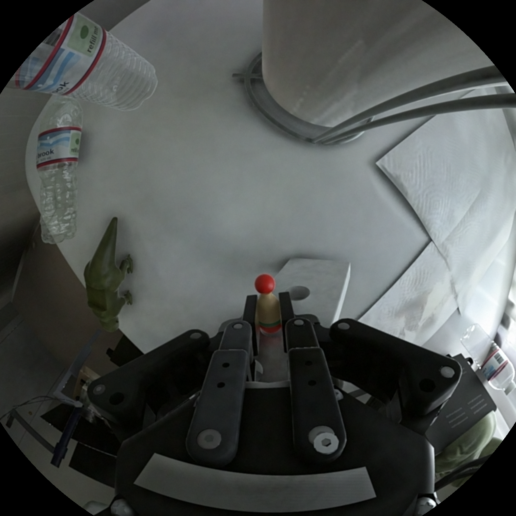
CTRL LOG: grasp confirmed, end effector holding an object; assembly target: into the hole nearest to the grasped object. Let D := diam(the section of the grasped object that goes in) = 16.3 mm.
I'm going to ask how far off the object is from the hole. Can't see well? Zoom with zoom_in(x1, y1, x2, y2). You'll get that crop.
zoom_in(220, 240, 330, 350)
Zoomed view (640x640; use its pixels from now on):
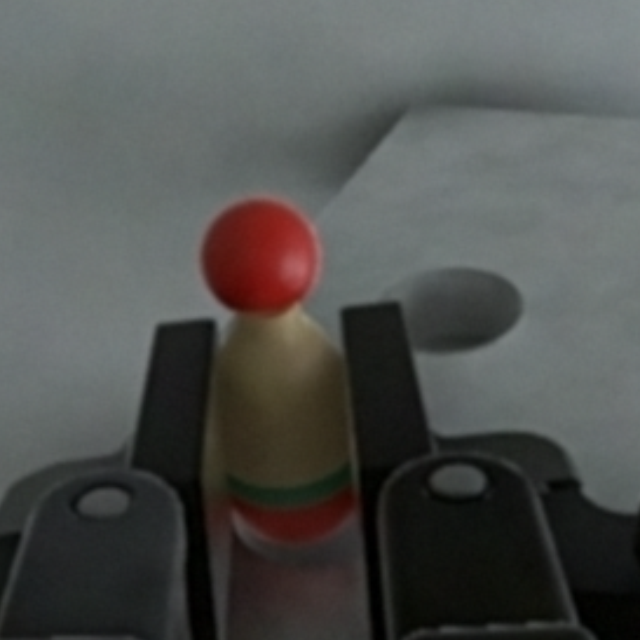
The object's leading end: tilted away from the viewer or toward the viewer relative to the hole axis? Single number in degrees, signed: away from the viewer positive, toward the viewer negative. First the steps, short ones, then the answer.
If it were straight, the object would be seen about 48° from end-on
It's seen about 46° from end-on
Its back end leans 48 - 46 = 2° toward the viewer, so its leading end points away from the viewer
Answer: 2
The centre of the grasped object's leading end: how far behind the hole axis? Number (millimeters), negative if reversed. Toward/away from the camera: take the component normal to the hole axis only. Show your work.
Leading end at [299, 510], hole at [324, 501]
Gap along the axis ≈ 0.8 mm
Pushed straight in, it lands at [300, 515]
Its miss has a component of 9.5 px toward the viewer
Scale that way ≈ 5.87 px/mm
Offset = 9.5 / 5.87 = 1.6 mm
Answer: -1.6
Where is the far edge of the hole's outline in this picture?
[313, 444]
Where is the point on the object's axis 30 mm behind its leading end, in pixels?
[264, 292]
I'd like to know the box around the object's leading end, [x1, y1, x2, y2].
[241, 471, 357, 551]
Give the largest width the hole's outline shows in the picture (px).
184 px
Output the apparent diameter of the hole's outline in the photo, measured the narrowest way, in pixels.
121 px
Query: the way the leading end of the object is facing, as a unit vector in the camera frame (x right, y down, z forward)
[0.15, 0.90, 0.41]
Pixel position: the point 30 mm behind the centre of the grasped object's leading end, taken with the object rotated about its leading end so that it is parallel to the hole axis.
[261, 289]
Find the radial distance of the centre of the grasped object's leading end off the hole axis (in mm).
3.3 mm
